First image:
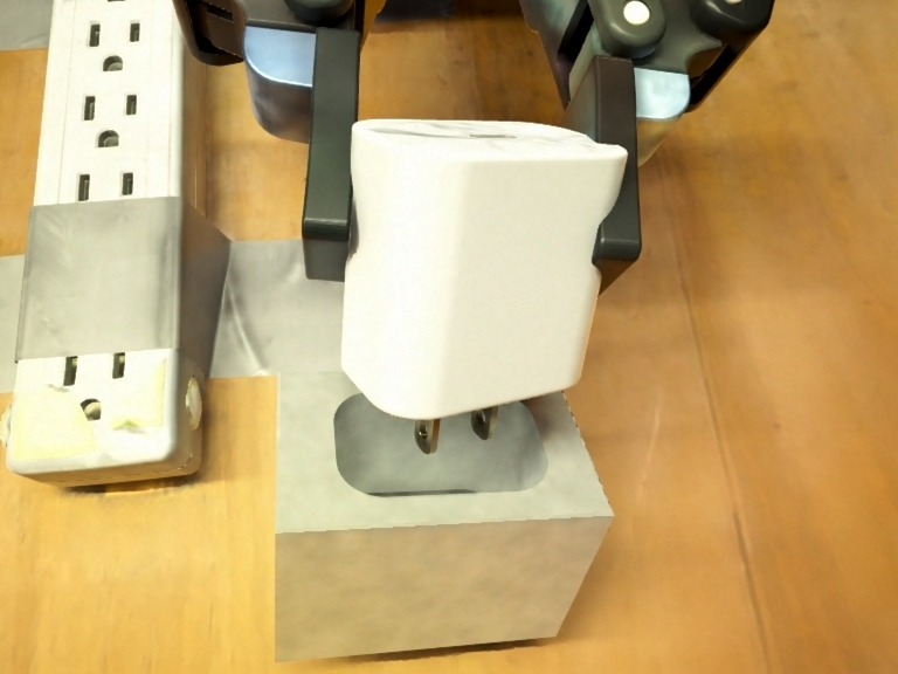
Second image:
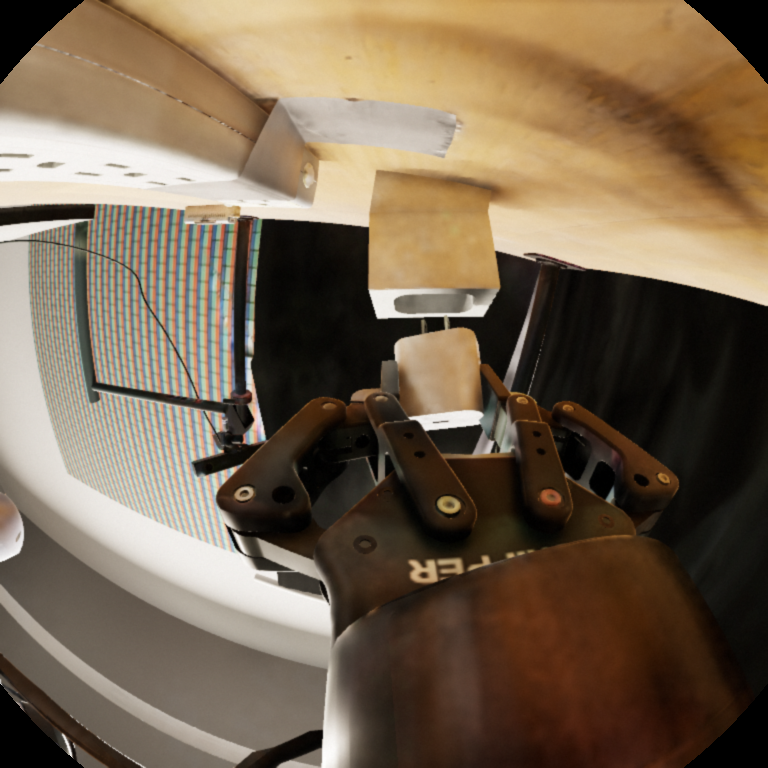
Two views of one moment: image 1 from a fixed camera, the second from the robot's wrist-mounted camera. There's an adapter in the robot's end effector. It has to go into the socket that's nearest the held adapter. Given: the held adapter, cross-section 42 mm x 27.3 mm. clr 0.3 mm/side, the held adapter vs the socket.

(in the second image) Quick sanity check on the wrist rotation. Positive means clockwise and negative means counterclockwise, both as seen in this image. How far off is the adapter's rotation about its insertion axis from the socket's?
-19°

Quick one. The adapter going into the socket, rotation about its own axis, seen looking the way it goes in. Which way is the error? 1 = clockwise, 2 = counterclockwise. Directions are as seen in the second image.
2

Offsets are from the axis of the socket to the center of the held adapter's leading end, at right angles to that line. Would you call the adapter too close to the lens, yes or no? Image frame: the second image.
No

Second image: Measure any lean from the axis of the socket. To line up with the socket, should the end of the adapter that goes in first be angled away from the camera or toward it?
toward

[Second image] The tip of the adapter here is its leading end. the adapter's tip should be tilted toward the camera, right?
yes

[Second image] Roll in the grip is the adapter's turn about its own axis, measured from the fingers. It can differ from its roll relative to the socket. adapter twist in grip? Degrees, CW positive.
-25°
